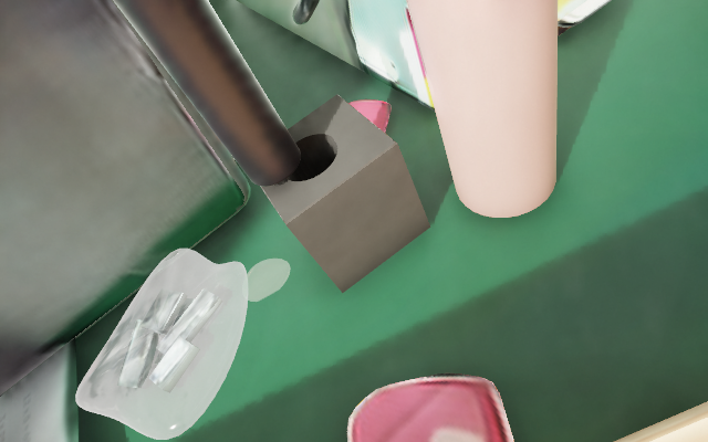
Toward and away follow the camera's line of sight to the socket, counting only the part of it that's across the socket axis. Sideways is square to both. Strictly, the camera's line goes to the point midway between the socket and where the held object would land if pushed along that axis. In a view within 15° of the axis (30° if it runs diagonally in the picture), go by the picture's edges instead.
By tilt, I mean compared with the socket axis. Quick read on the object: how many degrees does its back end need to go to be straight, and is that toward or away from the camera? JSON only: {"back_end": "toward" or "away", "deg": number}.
{"back_end": "toward", "deg": 5}
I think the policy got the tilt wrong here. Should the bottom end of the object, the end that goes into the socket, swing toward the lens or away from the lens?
away
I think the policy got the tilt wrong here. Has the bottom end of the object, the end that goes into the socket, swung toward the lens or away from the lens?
toward
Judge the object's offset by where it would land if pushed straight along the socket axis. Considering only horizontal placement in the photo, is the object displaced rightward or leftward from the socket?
It's displaced leftward.
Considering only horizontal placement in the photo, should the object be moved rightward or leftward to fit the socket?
It should be moved rightward.
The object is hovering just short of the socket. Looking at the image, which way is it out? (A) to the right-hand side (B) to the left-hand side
B
